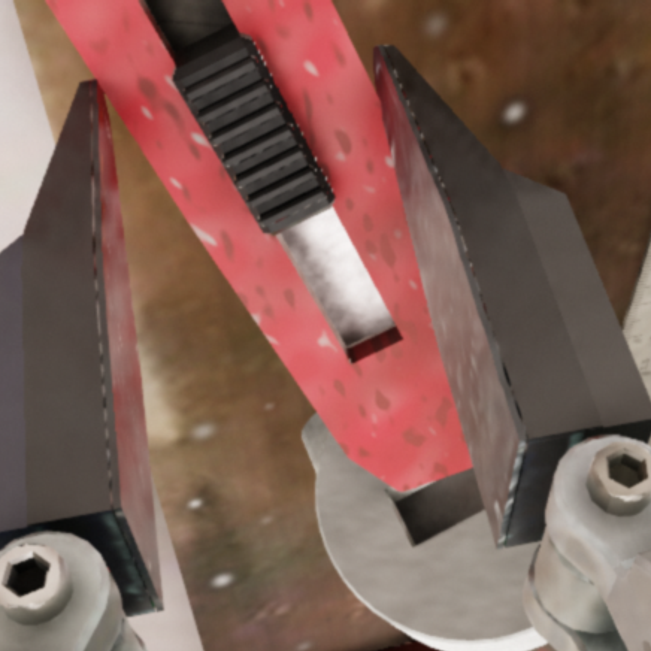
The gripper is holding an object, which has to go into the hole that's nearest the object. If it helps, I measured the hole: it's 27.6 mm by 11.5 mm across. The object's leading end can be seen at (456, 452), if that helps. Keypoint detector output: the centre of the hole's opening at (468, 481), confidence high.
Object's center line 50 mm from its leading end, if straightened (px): (403, 338)
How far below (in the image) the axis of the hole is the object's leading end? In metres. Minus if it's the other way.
0.0002
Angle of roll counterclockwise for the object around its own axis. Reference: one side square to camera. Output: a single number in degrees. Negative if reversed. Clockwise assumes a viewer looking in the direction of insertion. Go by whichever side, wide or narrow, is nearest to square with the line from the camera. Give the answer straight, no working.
-5
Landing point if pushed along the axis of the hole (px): (470, 482)
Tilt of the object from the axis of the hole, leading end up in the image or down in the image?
Down
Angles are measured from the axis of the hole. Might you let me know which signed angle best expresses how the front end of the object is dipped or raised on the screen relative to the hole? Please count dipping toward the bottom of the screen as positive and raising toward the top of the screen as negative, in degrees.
+27°
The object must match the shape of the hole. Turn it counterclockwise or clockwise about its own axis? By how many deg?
Counterclockwise, 5 deg
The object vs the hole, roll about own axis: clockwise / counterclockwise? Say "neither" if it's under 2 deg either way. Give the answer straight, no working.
Clockwise
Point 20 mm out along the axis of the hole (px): (453, 451)
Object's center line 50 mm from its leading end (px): (321, 200)
